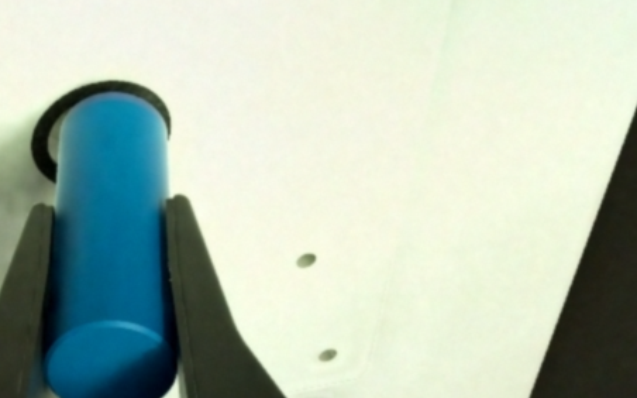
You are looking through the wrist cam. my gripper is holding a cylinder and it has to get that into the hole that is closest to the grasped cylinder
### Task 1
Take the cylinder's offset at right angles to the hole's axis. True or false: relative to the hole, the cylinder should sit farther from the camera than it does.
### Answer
True
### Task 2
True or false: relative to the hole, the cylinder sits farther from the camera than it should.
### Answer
False
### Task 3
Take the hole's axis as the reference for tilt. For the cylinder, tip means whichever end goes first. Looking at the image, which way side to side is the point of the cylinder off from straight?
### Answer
Right
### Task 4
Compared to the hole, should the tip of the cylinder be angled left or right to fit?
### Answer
Left.
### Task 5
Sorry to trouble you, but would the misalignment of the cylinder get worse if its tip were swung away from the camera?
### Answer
Yes
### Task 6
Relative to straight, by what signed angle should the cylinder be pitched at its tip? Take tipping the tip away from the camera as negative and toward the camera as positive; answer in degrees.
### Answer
+9°
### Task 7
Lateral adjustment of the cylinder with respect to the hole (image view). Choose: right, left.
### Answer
Left
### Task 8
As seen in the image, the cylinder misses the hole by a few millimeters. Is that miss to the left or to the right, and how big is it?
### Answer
To the right, 1.8 mm
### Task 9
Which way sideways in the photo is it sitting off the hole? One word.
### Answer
right
